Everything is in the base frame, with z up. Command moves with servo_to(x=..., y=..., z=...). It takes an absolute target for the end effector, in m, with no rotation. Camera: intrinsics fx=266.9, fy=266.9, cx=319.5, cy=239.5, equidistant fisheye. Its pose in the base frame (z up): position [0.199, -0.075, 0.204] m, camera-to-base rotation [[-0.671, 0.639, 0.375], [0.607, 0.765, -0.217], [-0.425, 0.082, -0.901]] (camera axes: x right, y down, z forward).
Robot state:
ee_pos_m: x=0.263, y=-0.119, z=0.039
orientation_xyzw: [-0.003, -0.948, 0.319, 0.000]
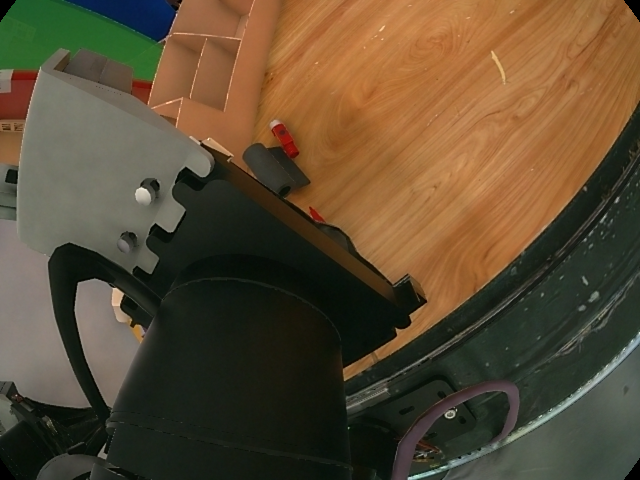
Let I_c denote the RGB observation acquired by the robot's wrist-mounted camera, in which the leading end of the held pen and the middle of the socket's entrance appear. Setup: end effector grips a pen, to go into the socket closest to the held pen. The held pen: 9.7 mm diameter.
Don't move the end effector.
servo_to(x=0.263, y=-0.119, z=0.039)
